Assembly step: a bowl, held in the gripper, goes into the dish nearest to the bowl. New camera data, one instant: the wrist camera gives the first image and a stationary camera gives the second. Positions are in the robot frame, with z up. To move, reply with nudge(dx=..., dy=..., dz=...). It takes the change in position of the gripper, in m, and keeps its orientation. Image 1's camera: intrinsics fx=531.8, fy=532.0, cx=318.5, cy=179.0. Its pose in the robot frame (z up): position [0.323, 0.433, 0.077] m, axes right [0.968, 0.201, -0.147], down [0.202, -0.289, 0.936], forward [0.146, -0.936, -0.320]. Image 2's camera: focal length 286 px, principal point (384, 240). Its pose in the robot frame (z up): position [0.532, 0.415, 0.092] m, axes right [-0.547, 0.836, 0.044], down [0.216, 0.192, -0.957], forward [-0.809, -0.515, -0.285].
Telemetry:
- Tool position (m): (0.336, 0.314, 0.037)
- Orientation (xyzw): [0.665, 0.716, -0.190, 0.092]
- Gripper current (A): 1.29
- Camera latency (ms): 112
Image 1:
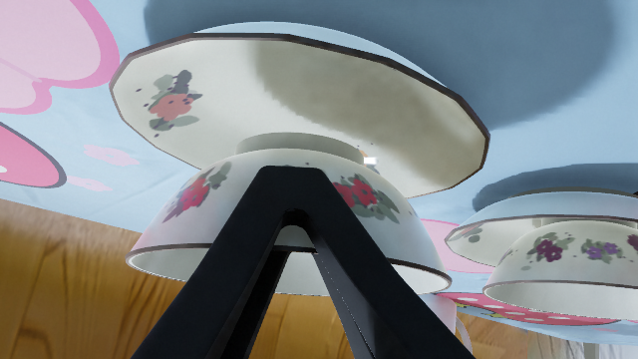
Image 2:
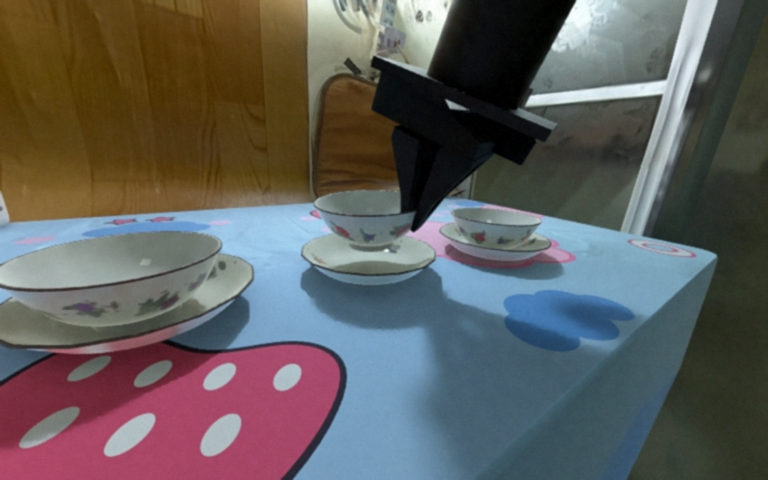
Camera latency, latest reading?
112 ms
